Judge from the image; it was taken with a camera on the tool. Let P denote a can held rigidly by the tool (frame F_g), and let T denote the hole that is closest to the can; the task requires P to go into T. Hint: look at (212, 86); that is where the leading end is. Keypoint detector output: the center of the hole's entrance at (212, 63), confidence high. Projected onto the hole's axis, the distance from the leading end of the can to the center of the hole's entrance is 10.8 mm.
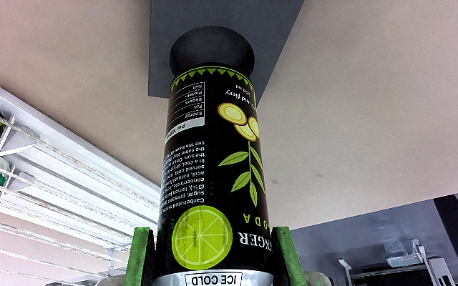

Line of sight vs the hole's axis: 40°
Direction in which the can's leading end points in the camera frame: [-0.04, -0.84, 0.54]
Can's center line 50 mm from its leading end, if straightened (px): (212, 144)
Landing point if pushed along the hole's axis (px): (211, 75)
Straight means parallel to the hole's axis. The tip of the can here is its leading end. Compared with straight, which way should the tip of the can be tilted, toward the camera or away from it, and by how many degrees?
Away from the camera, 3°
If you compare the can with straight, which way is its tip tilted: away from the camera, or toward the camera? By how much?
Toward the camera, 3 degrees
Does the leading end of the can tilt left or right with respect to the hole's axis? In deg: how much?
0°
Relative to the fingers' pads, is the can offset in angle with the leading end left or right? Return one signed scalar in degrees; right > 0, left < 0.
0
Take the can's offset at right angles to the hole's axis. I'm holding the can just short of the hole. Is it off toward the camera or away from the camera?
It's off away from the camera.
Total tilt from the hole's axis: 3°
